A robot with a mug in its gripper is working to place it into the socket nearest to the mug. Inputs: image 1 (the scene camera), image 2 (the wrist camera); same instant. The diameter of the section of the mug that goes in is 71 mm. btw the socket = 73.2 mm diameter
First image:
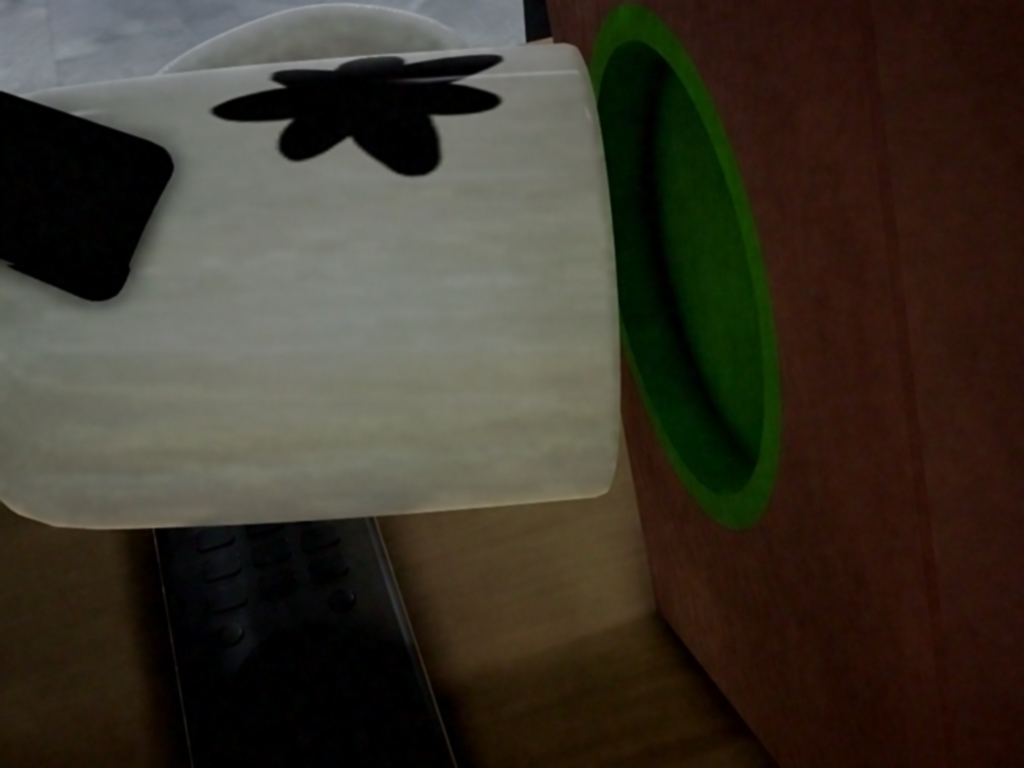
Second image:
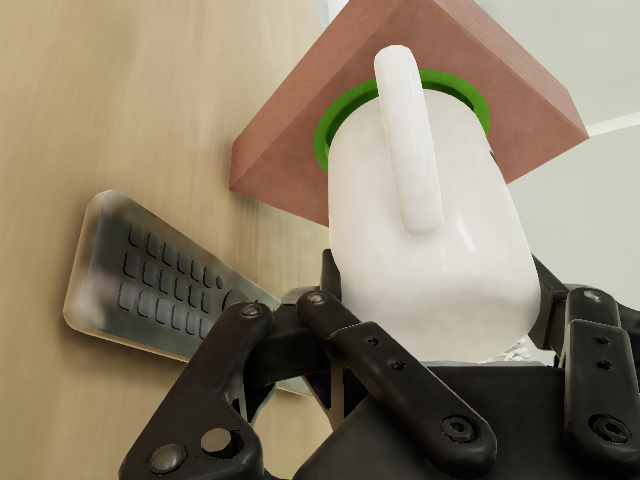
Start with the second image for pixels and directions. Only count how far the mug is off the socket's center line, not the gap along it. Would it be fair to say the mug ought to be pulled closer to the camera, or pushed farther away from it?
pushed

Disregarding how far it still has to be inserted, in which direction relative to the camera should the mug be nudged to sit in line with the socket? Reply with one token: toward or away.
away

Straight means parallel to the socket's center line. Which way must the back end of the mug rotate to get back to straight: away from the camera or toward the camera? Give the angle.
Away from the camera, 11°

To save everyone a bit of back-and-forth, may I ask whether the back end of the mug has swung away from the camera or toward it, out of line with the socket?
Toward

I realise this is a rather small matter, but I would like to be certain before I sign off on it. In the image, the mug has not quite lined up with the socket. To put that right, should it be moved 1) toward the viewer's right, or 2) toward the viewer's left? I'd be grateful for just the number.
2

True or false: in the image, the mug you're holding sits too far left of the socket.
False

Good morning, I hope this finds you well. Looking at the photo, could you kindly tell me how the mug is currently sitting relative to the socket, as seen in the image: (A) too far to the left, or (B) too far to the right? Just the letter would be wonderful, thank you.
B
